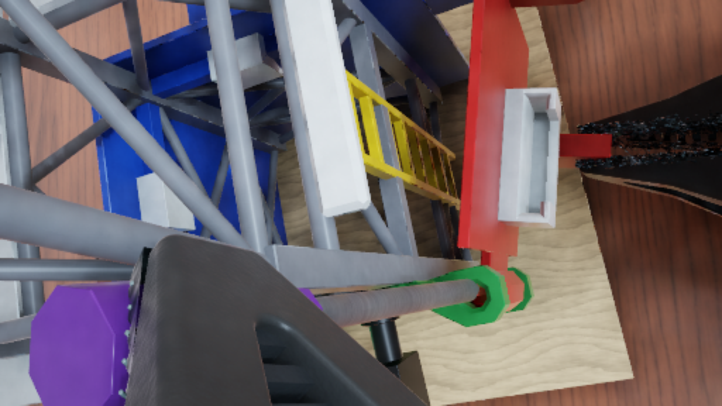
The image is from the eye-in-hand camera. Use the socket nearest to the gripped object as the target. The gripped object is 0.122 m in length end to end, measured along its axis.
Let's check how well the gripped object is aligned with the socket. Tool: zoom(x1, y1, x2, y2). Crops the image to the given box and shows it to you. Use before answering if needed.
zoom(400, 230, 550, 380)
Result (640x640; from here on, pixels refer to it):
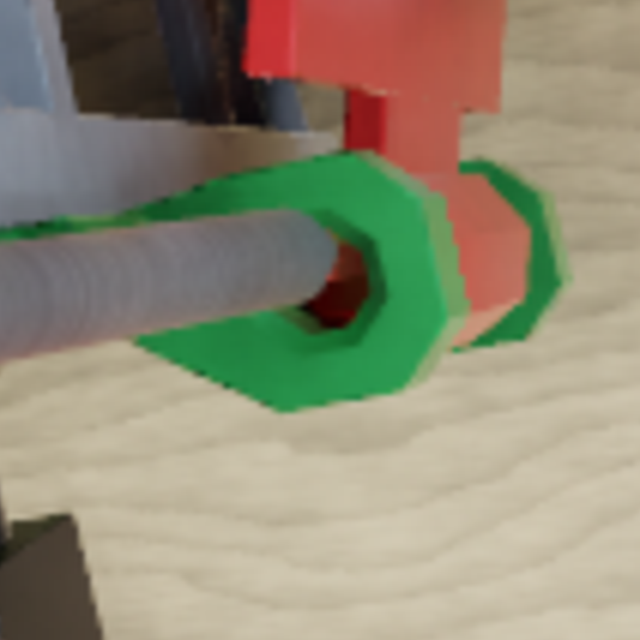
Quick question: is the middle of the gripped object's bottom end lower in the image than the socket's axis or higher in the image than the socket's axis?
Higher
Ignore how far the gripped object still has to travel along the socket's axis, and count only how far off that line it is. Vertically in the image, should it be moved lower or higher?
Lower
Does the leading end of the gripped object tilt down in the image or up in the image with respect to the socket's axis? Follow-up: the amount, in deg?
Up, 2°
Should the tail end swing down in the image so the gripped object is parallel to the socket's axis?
No
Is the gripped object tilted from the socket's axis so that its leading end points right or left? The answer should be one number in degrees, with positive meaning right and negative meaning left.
10
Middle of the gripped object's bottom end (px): [321, 250]
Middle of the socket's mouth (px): [313, 281]
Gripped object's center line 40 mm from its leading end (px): [35, 297]
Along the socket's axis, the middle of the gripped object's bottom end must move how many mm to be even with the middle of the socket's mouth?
Unclear when looking along the axis: about 0 to 12 mm. A look from the side would settle it.
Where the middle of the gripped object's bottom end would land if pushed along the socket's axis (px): [332, 249]
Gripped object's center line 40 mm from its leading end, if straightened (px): [167, 269]
